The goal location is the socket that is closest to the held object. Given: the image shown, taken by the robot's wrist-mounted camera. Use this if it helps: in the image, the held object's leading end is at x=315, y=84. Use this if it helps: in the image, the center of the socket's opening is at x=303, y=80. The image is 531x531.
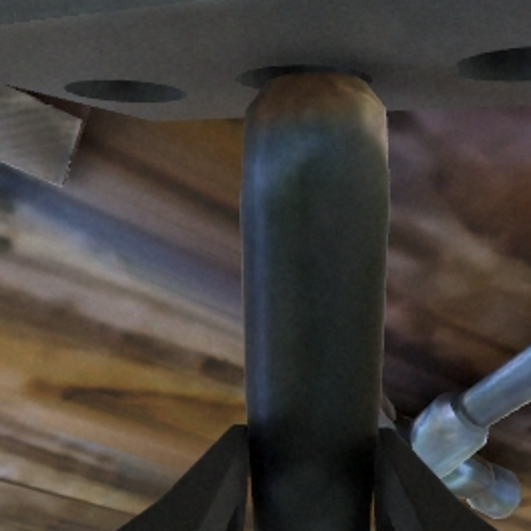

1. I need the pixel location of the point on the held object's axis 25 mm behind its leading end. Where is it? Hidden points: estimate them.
x=314, y=219
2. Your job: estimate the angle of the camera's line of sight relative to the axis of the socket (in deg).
77
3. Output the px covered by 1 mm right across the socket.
4.9
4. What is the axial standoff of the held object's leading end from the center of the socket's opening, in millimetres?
3
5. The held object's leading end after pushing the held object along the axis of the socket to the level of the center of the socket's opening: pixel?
x=315, y=68
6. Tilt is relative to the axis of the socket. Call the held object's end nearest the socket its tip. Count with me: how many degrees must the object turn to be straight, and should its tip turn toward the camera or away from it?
2 degrees, toward the camera.
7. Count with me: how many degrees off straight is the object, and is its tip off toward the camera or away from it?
2 degrees, away from the camera.
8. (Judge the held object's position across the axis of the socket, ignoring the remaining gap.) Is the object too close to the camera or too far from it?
Too close
